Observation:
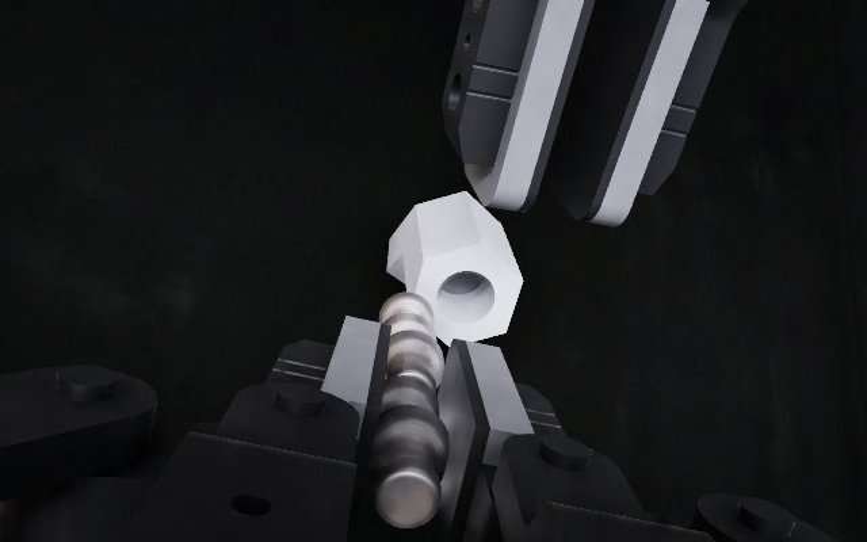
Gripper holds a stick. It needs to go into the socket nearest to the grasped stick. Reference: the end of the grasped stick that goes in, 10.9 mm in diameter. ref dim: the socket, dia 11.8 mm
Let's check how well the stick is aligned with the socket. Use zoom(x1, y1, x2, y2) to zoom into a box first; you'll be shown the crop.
zoom(230, 250, 480, 500)
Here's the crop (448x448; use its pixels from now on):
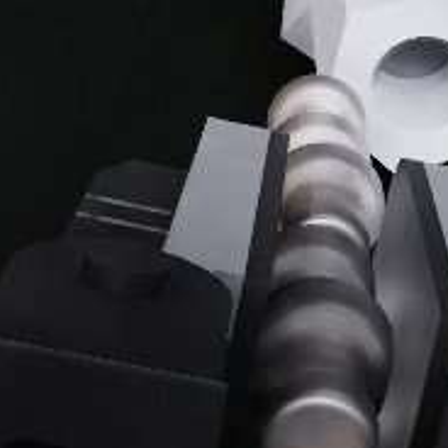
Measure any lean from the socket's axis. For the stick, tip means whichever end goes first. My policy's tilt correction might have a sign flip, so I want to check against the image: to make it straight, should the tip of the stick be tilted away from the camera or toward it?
The tip should be tilted toward the camera.
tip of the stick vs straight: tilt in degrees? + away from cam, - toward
+12.2°
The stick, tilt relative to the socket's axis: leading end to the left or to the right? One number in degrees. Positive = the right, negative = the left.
0.4
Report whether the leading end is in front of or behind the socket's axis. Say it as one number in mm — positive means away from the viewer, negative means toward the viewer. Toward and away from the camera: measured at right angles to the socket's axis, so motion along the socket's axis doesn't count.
1.1
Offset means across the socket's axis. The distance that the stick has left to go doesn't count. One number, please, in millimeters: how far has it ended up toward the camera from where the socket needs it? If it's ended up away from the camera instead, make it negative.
-1.1 mm
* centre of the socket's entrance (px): (423, 84)
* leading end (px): (317, 121)
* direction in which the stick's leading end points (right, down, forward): [-0.03, -0.20, 0.98]
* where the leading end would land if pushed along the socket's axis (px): (316, 109)
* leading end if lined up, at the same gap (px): (426, 95)
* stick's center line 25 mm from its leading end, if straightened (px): (326, 238)
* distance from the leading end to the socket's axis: 12.4 mm
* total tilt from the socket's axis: 12.2 deg
